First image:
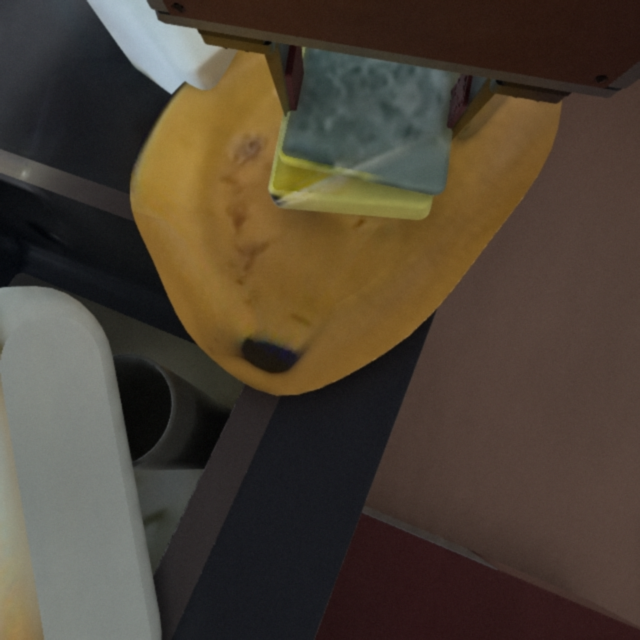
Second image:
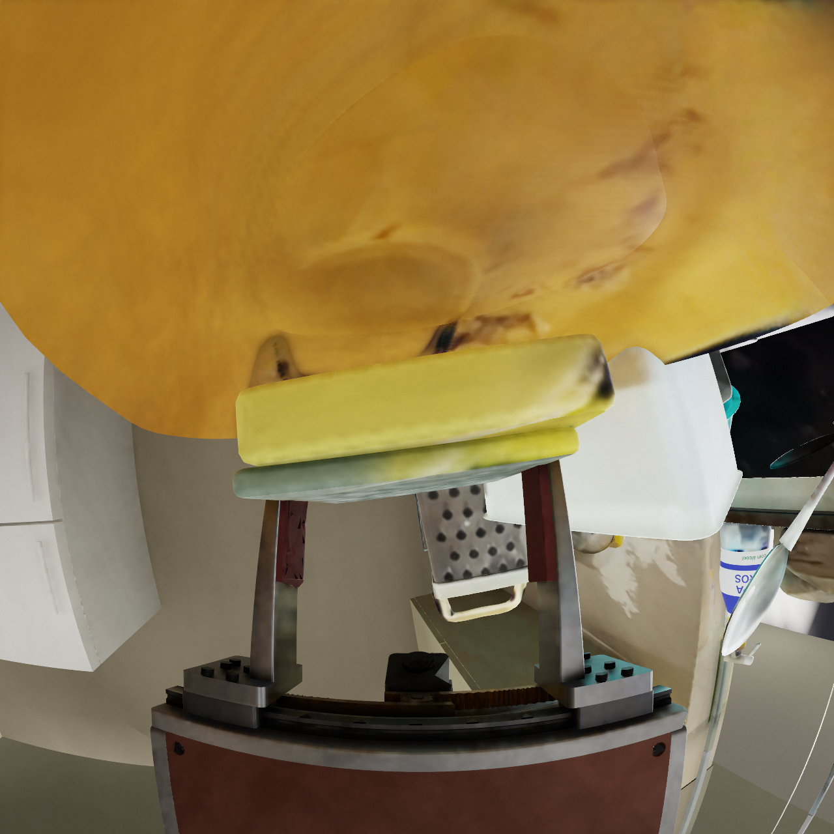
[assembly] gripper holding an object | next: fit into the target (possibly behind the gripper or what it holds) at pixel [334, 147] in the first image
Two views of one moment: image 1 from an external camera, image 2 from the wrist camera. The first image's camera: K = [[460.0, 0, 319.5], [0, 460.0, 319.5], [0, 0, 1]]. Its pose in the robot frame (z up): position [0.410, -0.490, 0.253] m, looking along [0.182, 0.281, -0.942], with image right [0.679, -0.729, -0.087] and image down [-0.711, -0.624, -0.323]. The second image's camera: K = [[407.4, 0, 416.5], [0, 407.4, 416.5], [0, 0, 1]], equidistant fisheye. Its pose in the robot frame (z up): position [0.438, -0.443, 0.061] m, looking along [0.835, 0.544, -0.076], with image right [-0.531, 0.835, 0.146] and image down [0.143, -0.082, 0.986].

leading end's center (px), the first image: (366, 113)
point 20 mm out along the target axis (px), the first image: (332, 121)
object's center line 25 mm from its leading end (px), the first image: (365, 81)
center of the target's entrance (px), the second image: (465, 370)
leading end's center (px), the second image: (419, 415)
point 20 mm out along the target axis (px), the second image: (475, 435)
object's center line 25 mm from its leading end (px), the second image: (430, 488)
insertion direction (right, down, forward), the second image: [-0.15, -0.99, 0.08]
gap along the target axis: 10.1 mm
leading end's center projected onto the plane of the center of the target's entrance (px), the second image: (414, 386)
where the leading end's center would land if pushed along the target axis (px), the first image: (366, 127)
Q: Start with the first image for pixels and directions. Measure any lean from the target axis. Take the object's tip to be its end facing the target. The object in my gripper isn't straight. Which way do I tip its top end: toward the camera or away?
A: Away from the camera.
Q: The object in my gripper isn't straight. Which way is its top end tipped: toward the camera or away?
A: Toward the camera.
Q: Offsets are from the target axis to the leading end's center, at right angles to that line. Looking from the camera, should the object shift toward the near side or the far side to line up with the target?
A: Near side
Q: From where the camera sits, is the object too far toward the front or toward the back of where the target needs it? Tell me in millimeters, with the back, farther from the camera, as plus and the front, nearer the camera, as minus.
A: +12.6 mm
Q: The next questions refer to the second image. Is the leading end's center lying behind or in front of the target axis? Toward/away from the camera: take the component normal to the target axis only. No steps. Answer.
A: behind
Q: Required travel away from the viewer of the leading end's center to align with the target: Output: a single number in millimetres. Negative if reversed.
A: -14.5
